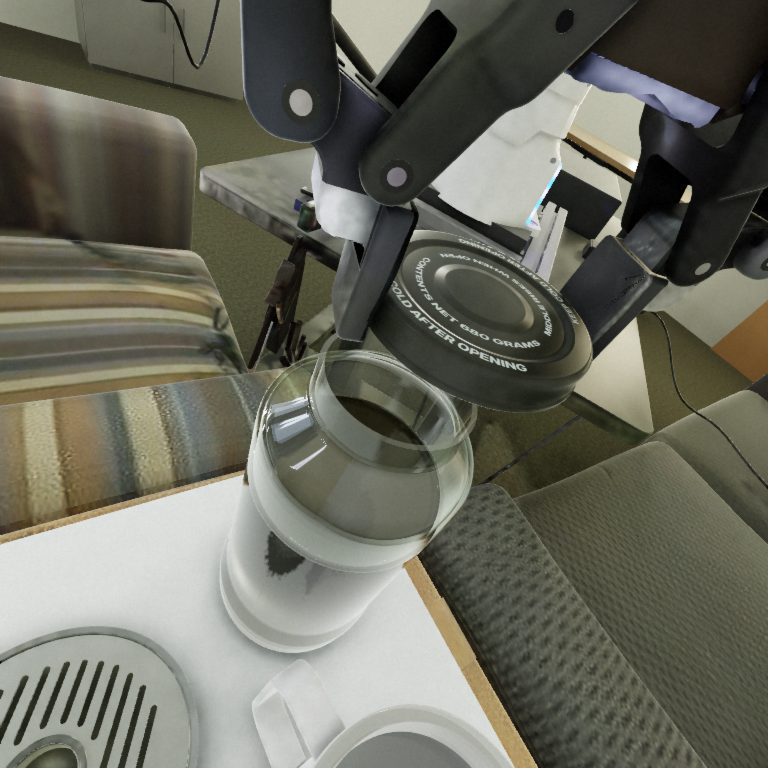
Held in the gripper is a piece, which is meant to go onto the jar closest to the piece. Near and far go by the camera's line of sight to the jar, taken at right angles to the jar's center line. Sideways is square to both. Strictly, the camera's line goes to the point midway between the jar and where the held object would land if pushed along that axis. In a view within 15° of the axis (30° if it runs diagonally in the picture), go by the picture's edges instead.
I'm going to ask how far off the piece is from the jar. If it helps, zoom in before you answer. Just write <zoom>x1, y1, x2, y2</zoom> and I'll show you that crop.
<zoom>180, 150, 590, 560</zoom>
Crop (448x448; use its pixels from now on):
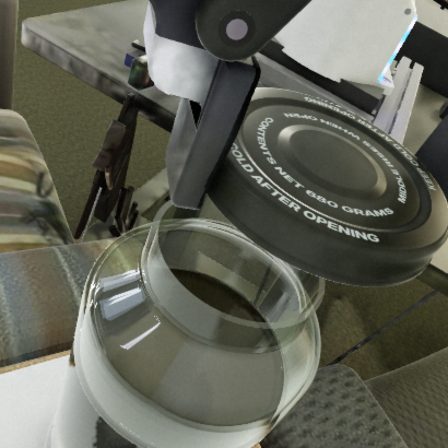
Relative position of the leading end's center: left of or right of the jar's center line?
right
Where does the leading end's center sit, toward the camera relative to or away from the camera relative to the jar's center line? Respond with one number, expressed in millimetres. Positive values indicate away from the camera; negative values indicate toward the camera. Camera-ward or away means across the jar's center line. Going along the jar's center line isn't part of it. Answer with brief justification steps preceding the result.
Leading end at (316, 187), jar at (242, 251)
Gap along the axis ≈ 35.3 mm
Pushed straight on, it lands at (262, 274)
Its miss has a component of 9.4 px toward the camera
Scale that way ≈ 2.0 px/mm
Offset = 9.4 / 2.0 = 4.7 mm
Final answer: -4.7
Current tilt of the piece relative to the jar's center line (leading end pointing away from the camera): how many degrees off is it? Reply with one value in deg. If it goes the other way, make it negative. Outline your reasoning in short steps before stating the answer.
Leading end at (316, 187)
10 mm back along its center line: (334, 157)
If it were straight, that would be at (335, 156)
The difference has a component of 0.6 px toward the camera
At about 1.67 px/mm, that's 0.6 / 1.67 = 0.4 mm
Its rear end leans asin(0.4 / 10) = 2° that way, so its leading end points away from the camera
Final answer: 2
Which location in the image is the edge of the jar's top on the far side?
(269, 208)
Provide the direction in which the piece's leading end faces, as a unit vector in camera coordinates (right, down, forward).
[-0.32, 0.66, 0.68]
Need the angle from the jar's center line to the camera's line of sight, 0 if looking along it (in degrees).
51°
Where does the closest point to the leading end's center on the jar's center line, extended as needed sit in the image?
(290, 163)
